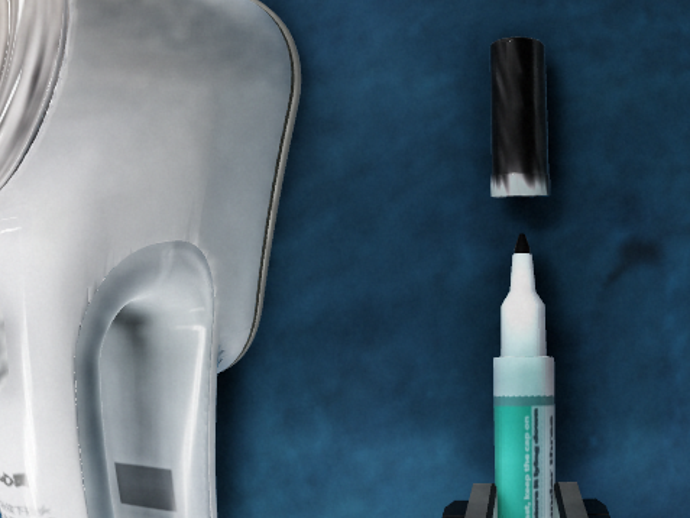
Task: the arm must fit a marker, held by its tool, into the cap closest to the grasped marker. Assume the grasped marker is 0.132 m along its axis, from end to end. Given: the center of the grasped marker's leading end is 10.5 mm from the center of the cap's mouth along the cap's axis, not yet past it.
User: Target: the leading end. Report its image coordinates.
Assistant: (521, 234)
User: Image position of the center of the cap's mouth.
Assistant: (520, 196)
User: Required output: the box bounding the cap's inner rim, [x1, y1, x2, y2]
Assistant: [497, 196, 543, 197]
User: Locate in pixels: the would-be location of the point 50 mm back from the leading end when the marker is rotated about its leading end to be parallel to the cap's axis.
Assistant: (524, 406)
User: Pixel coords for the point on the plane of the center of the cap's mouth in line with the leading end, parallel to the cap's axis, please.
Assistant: (521, 196)
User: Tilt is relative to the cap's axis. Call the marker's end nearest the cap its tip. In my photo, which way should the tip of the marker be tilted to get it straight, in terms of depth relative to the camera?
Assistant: Toward the camera
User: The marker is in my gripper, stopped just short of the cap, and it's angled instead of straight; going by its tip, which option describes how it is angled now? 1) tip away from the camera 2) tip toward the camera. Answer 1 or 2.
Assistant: 1
